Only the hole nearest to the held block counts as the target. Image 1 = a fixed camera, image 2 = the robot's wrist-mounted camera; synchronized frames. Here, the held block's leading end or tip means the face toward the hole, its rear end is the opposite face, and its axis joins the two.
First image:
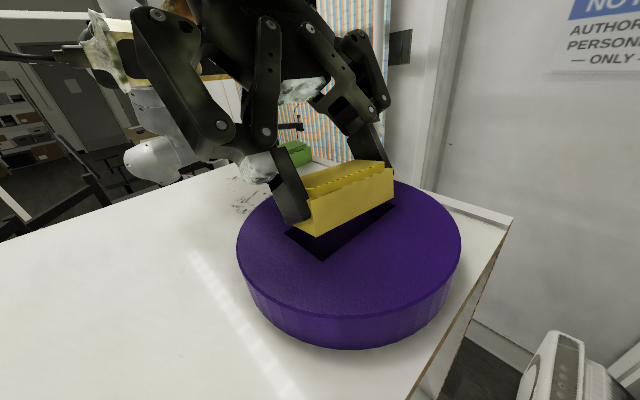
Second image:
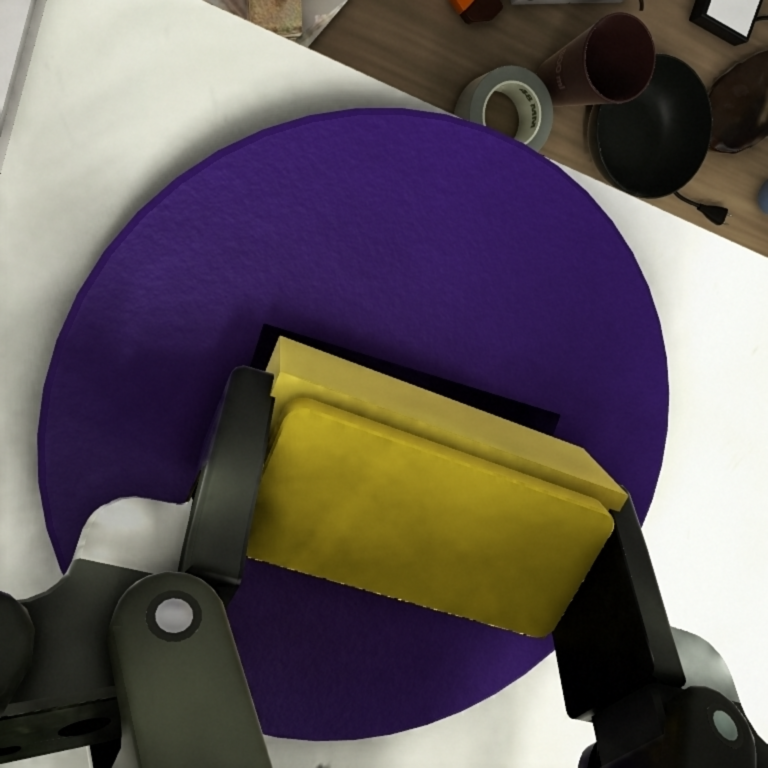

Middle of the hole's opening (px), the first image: (342, 218)
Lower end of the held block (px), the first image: (341, 208)
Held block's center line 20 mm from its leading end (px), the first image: (337, 177)
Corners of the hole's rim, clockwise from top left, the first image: (283, 232), (355, 190), (395, 205), (322, 262)
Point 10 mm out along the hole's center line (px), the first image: (341, 205)
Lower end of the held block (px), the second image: (406, 467)
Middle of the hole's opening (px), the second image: (396, 453)
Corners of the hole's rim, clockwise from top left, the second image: (263, 323), (560, 414), (506, 561), (208, 498)
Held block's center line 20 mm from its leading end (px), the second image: (427, 522)
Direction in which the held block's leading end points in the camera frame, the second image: [-0.14, -0.34, 0.93]
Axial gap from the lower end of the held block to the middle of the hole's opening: 7.4 mm
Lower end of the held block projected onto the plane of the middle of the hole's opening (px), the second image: (394, 455)
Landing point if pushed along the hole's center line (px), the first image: (341, 218)

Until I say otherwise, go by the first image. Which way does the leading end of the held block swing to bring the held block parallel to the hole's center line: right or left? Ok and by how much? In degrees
Left, 3 degrees

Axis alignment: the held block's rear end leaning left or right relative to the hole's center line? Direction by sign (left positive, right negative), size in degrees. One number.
3

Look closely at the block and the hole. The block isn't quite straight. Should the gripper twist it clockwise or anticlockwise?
anticlockwise

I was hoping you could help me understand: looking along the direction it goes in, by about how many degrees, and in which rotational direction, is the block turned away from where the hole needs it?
3° clockwise

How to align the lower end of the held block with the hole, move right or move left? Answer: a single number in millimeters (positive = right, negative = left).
0.2

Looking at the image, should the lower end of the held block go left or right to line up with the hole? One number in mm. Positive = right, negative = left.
0.2

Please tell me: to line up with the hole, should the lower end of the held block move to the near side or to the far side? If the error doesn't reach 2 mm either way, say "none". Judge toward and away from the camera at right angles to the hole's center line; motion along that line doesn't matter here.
none

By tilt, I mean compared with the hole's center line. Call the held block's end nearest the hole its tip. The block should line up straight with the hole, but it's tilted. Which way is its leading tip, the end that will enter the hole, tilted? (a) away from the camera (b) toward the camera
b

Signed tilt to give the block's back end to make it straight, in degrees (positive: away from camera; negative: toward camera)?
-11°

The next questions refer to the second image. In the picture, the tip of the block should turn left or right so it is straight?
left

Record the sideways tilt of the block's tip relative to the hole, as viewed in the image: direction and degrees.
Right, 9°
